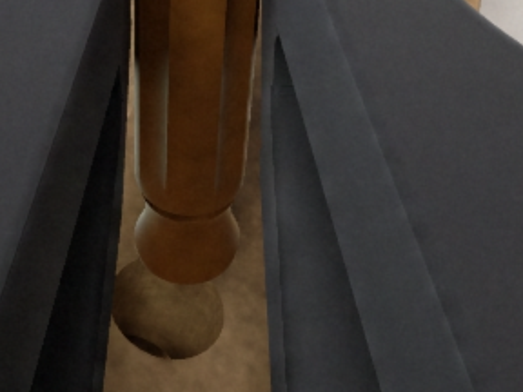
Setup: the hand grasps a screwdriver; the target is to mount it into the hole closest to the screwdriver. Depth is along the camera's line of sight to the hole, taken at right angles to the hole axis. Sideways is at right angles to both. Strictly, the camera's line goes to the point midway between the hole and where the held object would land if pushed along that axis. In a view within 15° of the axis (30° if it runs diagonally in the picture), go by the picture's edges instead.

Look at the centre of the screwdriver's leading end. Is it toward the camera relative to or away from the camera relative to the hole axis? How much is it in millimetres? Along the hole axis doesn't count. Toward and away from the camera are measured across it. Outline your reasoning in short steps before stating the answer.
Leading end at (186, 244), hole at (167, 306)
Gap along the axis ≈ 5.7 mm
Pushed straight in, it lands at (170, 278)
Its miss has a component of 26.2 px away from the camera
Scale that way ≈ 8.73 px/mm
Offset = 26.2 / 8.73 = 3.0 mm
So: 3.0 mm away
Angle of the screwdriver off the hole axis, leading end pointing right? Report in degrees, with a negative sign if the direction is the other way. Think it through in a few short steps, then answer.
Leading end at (186, 244)
20 mm back along its center line: (192, 98)
If it were straight, that would be at (253, 106)
The difference has a component of 57.9 px left
At about 12.28 px/mm, that's 57.9 / 12.28 = 4.7 mm
Its rear end leans asin(4.7 / 20) = 14° that way, so its leading end points right
So: 14
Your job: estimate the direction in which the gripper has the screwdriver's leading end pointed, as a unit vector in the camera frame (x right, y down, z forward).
[-0.03, 0.70, 0.71]
